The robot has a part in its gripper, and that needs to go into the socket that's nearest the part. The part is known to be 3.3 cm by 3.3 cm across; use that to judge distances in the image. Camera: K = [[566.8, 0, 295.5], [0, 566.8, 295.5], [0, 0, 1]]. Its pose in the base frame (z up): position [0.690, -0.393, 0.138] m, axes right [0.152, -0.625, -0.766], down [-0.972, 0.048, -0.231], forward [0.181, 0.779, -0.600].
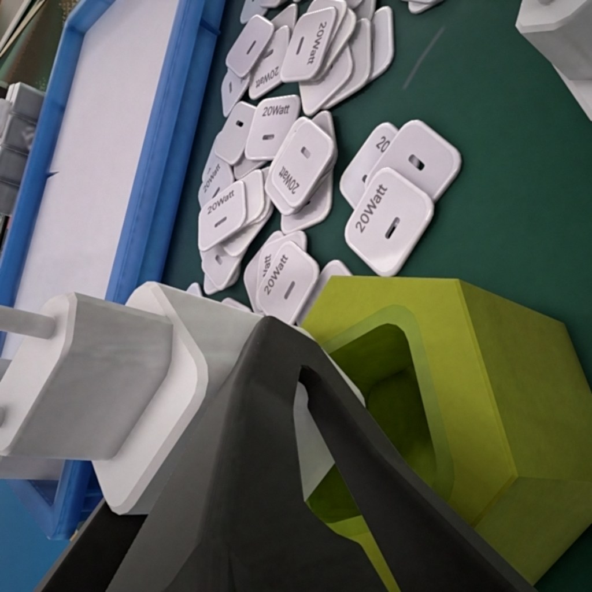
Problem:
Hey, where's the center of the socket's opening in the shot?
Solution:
(355, 423)
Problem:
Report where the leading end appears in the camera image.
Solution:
(294, 415)
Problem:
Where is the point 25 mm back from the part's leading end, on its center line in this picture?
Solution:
(211, 402)
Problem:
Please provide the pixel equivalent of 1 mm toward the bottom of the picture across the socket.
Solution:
4.6
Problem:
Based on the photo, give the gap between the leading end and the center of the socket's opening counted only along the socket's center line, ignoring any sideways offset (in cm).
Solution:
0.8
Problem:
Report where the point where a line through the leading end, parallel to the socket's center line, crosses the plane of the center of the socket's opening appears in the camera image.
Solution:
(319, 418)
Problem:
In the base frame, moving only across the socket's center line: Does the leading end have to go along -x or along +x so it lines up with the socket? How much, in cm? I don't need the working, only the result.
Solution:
0.0 cm
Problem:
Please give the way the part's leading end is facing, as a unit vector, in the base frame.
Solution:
[-0.01, 0.14, -0.99]
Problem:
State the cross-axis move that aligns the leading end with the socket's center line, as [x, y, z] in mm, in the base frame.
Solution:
[0.4, -12.3, 0.0]
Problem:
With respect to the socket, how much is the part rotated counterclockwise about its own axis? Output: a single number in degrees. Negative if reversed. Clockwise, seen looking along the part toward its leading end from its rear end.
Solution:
31
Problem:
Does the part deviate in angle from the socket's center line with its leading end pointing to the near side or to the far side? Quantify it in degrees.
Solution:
8 degrees to the far side
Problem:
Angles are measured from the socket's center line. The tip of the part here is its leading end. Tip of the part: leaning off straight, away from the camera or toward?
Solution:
Away
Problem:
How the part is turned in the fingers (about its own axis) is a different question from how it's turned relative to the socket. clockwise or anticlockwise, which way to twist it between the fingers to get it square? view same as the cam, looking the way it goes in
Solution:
clockwise
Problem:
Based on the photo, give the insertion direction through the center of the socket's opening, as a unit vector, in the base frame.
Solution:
[0.00, 0.00, -1.00]
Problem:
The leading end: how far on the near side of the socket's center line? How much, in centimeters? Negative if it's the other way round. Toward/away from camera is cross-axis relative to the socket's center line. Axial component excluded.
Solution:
-1.2
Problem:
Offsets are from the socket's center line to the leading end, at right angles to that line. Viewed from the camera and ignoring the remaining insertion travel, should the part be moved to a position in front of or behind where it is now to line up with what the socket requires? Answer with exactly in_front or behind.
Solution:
in_front
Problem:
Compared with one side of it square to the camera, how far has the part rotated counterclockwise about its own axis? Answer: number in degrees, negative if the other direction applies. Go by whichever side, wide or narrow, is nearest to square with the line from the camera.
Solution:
-36
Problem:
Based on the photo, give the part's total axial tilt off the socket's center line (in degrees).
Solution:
8
